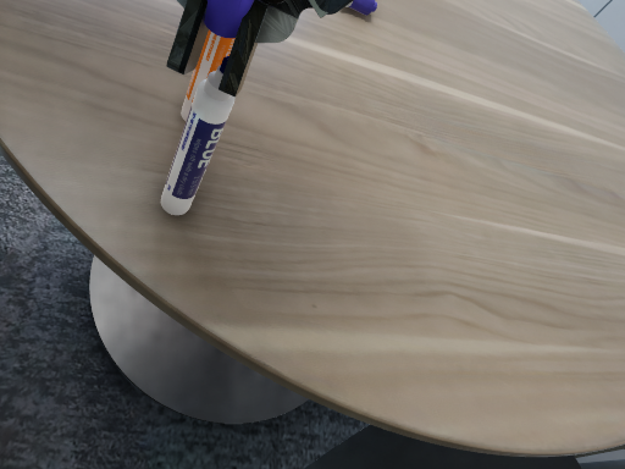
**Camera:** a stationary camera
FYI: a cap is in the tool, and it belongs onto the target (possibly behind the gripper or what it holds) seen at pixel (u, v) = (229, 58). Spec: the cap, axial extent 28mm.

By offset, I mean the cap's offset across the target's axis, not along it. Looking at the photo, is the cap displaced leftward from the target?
Yes
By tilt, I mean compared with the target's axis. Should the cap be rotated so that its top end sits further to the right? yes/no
yes
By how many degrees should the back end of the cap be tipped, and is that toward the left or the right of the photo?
4°, toward the right.
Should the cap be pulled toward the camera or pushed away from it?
pulled
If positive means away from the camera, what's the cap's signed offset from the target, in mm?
+2.8 mm
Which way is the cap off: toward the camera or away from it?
Away from the camera, 2.8 mm.
